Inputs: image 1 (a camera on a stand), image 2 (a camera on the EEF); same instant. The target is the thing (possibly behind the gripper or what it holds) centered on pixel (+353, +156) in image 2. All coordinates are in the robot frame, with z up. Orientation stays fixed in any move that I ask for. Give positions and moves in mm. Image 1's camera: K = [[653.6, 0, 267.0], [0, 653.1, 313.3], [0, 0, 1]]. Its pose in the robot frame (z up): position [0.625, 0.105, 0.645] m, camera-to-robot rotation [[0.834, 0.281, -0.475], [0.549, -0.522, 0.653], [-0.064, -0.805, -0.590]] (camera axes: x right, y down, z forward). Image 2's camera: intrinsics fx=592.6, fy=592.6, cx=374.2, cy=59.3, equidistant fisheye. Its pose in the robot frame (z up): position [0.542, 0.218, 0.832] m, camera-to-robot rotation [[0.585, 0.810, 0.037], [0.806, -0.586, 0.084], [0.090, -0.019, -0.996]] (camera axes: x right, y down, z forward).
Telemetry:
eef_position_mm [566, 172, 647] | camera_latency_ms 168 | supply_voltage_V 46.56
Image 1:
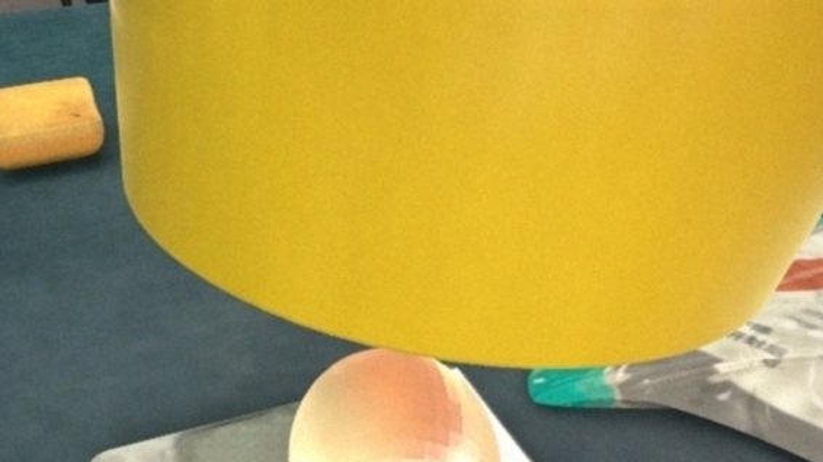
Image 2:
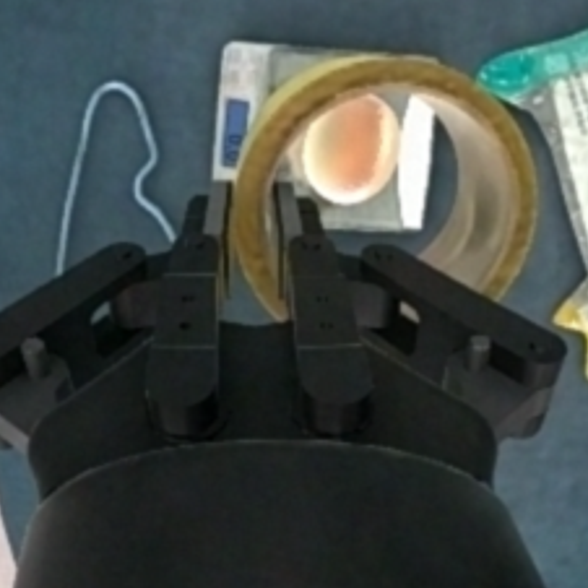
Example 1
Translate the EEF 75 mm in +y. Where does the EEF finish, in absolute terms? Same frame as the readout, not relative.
[566, 247, 647]
